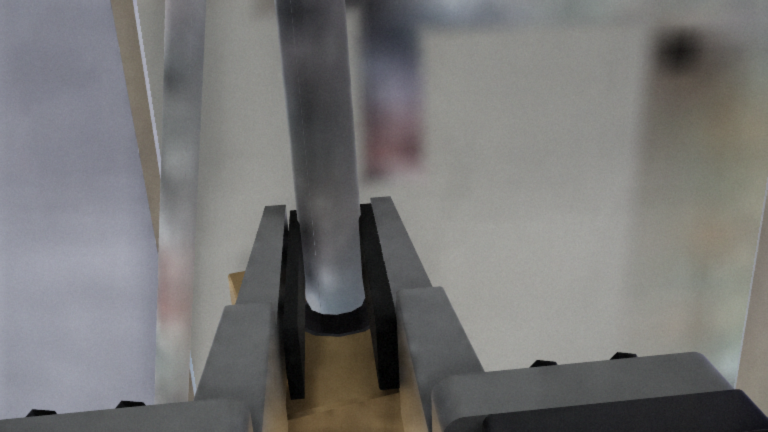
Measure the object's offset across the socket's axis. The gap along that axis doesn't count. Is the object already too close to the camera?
No
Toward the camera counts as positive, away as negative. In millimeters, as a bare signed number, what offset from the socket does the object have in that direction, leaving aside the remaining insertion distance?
-4
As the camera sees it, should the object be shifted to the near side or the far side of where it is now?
the near side
